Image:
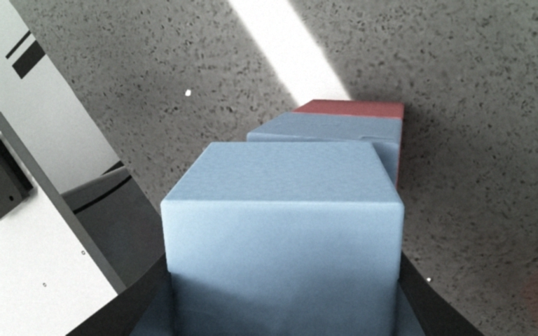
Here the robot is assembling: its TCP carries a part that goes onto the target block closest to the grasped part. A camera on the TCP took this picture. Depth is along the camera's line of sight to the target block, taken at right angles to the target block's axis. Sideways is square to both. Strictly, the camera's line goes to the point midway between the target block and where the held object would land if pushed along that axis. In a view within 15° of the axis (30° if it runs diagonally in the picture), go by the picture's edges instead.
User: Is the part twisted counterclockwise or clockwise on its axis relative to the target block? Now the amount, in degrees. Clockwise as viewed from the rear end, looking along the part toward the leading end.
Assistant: 2 degrees counterclockwise
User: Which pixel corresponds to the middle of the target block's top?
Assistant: (315, 208)
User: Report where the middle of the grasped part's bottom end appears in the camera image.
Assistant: (290, 216)
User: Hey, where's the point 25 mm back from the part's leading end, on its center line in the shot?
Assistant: (287, 250)
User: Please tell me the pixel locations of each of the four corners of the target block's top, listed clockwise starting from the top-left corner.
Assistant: (245, 131), (400, 143), (386, 286), (245, 262)
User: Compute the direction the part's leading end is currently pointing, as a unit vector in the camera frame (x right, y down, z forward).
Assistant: [0.09, -0.31, 0.95]
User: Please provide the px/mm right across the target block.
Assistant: 2.7
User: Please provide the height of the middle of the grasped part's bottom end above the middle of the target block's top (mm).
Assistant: 11
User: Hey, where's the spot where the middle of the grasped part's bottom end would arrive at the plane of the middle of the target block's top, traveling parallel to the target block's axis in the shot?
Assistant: (297, 206)
